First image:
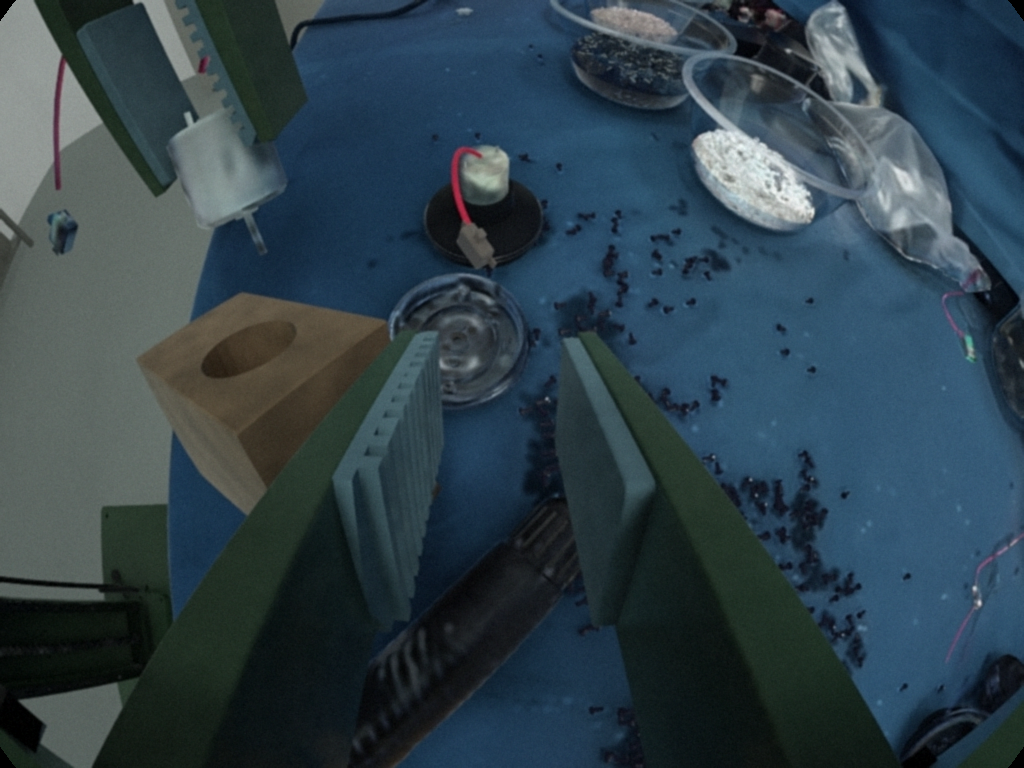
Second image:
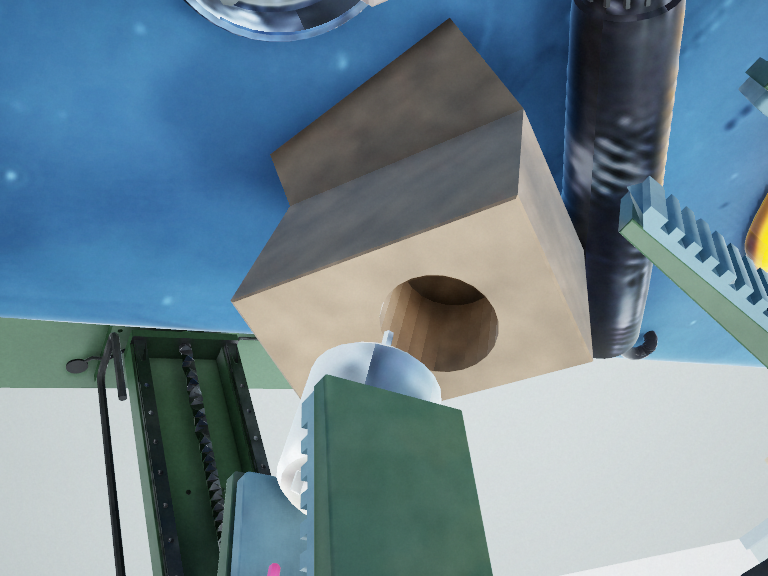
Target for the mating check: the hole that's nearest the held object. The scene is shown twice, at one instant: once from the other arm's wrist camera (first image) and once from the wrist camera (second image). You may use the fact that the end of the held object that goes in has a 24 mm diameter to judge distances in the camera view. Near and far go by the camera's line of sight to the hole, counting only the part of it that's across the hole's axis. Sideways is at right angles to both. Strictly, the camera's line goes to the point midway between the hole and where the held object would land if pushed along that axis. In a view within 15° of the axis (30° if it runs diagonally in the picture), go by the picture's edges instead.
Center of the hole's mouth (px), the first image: [247, 346]
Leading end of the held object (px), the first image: [263, 253]
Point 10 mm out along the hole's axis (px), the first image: [234, 310]
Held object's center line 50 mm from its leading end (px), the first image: [196, 68]
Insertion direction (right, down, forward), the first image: [0.05, 0.81, 0.59]
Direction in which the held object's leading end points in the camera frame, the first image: [0.17, 0.75, 0.64]
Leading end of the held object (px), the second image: [389, 333]
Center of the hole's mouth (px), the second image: [438, 325]
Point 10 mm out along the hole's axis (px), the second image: [432, 353]
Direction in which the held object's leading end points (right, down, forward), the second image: [0.18, -0.66, 0.73]
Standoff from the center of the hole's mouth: 19.0 mm
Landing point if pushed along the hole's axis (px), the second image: [404, 280]
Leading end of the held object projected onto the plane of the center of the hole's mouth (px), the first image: [283, 320]

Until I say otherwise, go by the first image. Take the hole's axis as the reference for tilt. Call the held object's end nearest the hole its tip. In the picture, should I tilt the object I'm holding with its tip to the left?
Yes

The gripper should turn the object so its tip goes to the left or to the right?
So the tip goes to the left.

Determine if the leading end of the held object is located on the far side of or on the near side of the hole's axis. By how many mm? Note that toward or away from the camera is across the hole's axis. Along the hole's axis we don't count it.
Far side, 7.4 mm

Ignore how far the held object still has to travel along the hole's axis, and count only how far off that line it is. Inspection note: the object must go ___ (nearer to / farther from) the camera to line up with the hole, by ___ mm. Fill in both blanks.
Nearer to, 7.4 mm
